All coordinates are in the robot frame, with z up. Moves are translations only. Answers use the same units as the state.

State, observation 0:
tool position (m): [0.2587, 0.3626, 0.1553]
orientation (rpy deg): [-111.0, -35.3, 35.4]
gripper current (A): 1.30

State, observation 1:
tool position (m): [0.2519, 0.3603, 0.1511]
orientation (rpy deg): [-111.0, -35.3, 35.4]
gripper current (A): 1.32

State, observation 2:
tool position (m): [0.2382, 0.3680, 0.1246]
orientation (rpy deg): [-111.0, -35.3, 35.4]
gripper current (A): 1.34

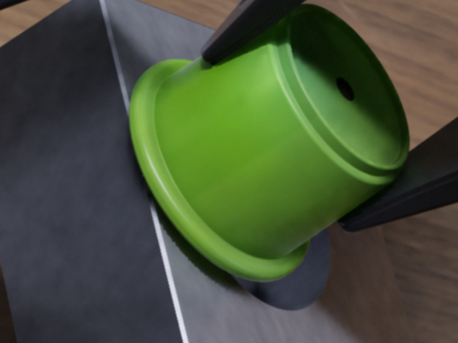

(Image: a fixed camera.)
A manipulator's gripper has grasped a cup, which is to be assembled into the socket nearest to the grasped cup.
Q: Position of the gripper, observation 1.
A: [0.2519, 0.3603, 0.1511]

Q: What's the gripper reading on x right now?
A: 0.2382
